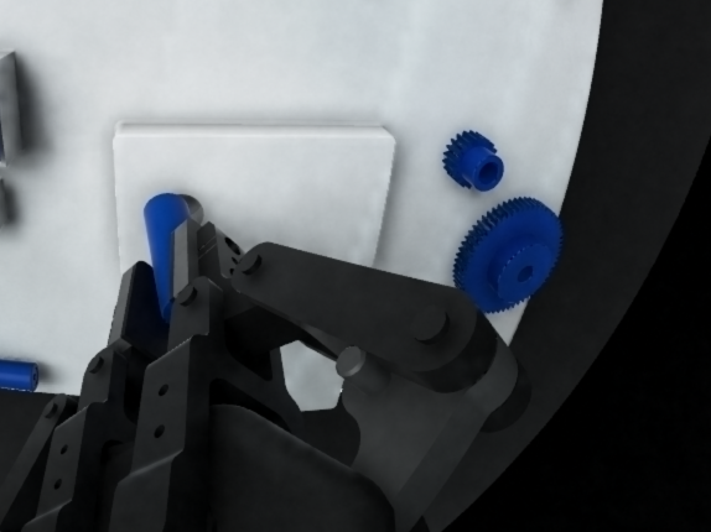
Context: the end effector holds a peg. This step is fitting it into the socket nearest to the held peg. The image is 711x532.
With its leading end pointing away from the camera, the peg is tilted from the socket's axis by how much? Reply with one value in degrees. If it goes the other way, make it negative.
-9

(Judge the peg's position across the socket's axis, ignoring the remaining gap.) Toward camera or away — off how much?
4 mm toward the camera.

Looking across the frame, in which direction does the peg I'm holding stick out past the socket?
To the left.

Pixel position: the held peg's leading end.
(165, 210)

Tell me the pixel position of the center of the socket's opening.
(181, 214)

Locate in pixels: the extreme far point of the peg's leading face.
(164, 228)

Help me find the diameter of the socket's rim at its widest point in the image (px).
45 px

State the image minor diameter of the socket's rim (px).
39 px

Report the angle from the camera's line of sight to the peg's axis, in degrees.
38 degrees

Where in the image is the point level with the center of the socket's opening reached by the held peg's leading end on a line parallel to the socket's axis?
(166, 203)

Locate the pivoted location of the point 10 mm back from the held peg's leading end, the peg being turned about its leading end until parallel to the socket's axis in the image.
(164, 224)

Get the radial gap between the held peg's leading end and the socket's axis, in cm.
0.7 cm
